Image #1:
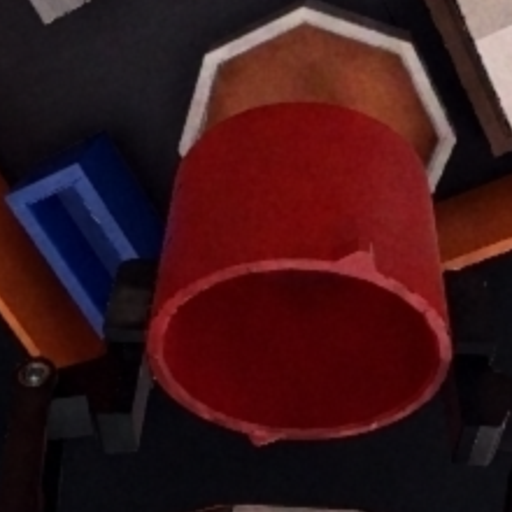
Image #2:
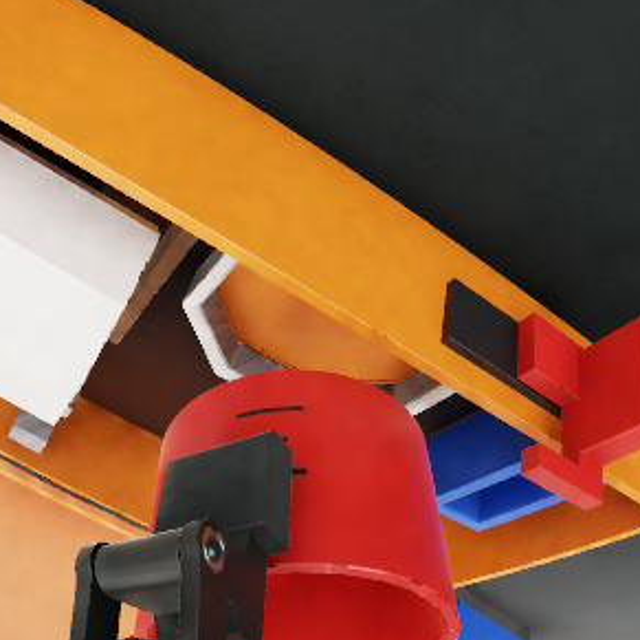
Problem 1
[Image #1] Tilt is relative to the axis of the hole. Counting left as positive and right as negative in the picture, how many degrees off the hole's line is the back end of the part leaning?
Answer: -7.8°

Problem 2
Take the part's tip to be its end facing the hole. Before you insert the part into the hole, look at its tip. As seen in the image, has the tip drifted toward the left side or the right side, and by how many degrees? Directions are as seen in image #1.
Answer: The left side, 7.8 degrees

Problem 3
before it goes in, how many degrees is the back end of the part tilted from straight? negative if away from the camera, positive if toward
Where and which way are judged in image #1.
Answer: -17.1°

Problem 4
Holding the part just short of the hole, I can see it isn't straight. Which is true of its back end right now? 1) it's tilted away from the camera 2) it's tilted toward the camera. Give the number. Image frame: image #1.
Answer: 1
